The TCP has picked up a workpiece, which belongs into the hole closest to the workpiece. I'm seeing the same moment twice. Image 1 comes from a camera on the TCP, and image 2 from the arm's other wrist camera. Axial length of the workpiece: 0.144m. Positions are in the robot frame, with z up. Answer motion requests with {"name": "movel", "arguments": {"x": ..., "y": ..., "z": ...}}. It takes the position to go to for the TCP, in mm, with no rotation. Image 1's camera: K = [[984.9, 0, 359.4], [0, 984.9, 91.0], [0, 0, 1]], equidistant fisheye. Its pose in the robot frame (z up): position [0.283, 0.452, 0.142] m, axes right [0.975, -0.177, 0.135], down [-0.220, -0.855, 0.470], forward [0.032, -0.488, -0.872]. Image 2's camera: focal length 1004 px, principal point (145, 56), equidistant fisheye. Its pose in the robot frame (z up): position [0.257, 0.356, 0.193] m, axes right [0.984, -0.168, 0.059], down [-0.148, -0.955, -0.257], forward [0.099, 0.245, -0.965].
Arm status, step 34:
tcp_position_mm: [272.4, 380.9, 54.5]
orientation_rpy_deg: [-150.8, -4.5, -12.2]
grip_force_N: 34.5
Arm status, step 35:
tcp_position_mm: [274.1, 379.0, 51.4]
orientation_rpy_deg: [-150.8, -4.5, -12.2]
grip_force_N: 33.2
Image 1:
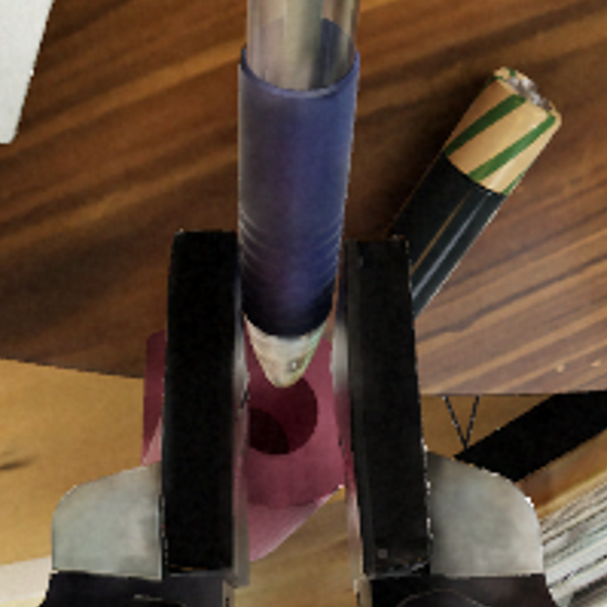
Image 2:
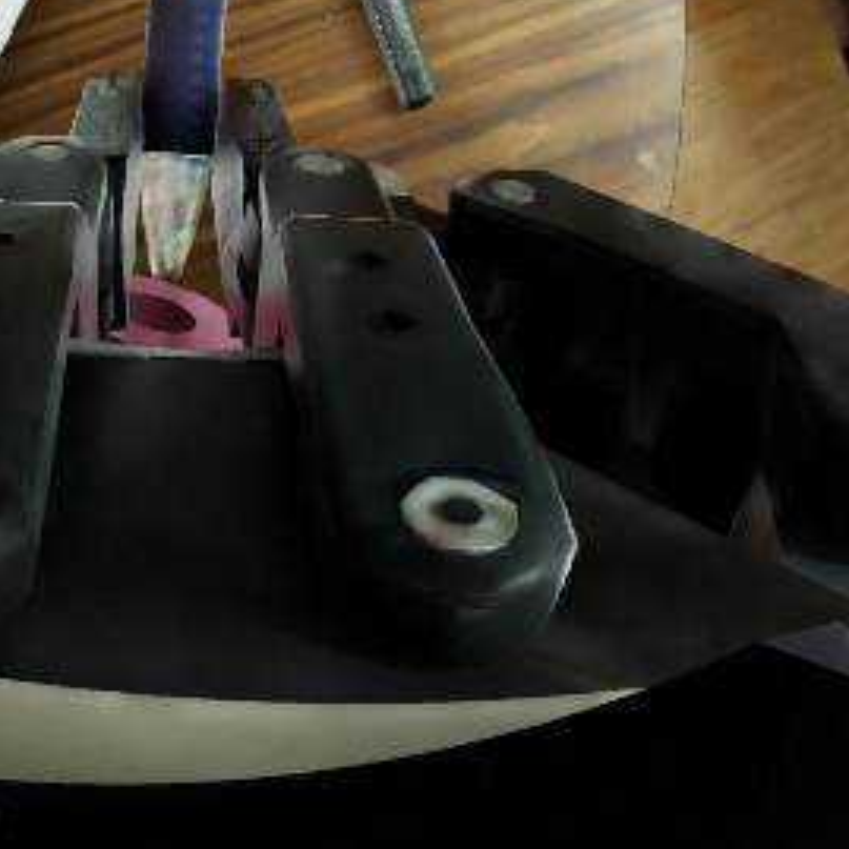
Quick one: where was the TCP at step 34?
[272.4, 380.9, 54.5]

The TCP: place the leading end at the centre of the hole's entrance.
{"name": "movel", "arguments": {"x": 271.7, "y": 374.7, "z": 53.0}}
